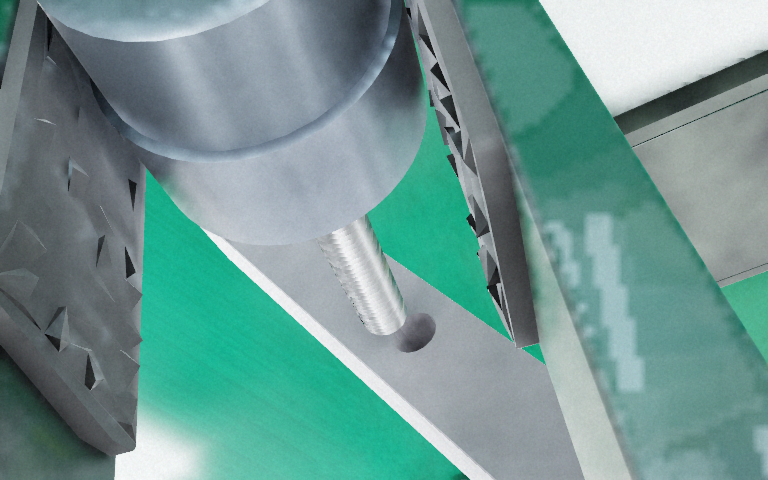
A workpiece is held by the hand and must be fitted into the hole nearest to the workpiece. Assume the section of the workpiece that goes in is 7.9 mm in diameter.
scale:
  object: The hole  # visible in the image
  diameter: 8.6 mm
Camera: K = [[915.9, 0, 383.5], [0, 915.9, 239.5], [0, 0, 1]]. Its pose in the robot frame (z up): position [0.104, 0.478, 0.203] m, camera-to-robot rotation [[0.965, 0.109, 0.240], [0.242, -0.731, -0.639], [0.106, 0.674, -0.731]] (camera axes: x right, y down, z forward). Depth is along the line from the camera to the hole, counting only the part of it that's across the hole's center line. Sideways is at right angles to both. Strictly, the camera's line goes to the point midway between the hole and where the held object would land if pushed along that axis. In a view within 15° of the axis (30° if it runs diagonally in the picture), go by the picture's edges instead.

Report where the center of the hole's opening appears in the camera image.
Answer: (414, 332)
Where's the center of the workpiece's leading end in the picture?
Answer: (383, 313)
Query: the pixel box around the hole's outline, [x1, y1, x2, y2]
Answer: [392, 313, 436, 352]
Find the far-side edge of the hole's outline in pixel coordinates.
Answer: (403, 319)
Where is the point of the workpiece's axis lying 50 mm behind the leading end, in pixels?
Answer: (309, 161)
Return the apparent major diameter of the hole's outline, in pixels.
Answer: 47 px
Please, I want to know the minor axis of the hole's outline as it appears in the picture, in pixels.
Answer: 34 px
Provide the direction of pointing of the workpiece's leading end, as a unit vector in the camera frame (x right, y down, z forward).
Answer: [0.18, 0.44, 0.88]
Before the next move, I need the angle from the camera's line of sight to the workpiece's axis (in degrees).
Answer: 25°
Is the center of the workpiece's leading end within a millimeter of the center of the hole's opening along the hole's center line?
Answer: No
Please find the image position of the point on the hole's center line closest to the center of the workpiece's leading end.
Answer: (386, 295)
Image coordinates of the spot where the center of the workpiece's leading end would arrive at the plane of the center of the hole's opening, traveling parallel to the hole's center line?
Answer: (412, 350)
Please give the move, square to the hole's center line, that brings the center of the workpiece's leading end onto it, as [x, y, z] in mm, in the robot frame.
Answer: [0.7, 0.6, -3.8]
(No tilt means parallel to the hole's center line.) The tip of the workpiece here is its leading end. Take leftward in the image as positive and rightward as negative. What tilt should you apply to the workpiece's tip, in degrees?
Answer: -5°
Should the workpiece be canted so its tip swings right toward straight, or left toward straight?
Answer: Right
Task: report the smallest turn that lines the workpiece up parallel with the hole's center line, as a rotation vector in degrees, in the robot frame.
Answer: [-14, -12, 13]
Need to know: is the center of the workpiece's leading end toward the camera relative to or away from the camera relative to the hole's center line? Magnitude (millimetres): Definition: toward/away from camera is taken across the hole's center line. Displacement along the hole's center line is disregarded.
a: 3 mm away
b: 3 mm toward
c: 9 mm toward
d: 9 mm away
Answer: b
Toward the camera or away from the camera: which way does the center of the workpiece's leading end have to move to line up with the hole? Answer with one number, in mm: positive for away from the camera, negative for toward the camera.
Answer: 3
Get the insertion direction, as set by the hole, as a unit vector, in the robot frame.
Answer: [0.65, -0.76, 0.00]
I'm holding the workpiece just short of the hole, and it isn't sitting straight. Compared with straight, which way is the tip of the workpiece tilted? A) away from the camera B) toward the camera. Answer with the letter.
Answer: A
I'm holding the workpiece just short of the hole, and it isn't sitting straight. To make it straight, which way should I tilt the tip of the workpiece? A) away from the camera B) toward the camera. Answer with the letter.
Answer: B
